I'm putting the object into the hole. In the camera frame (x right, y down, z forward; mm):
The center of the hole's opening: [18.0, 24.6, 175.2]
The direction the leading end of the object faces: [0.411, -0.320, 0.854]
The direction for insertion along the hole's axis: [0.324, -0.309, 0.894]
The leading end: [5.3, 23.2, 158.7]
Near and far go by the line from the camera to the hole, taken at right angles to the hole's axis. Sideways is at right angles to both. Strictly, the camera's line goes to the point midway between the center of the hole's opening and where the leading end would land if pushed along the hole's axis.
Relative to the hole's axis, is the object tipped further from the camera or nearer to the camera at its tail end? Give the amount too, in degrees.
4 deg further
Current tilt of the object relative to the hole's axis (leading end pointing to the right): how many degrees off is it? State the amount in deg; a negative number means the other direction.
4
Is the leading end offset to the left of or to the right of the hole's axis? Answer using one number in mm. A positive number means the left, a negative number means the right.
9
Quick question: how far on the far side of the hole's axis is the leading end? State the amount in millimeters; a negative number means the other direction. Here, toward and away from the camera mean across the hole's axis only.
-3
